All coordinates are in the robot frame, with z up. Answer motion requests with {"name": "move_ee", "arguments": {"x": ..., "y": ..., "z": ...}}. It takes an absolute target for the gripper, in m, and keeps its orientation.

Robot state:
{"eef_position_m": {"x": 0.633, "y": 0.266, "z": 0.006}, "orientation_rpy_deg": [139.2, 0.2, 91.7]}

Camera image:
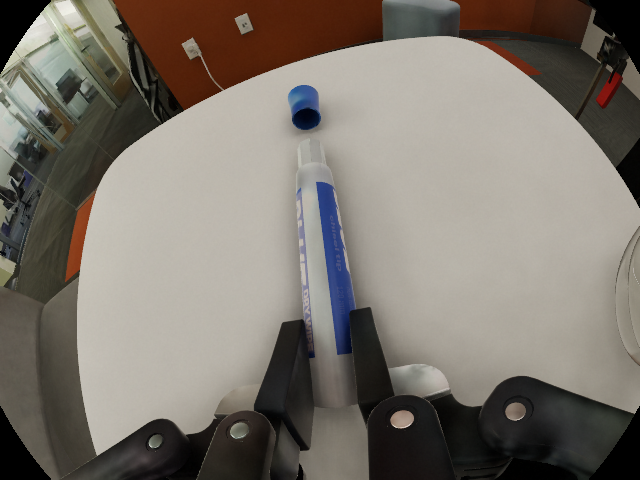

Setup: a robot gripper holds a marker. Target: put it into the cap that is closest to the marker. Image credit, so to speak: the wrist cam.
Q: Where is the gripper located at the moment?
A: {"x": 0.633, "y": 0.266, "z": 0.006}
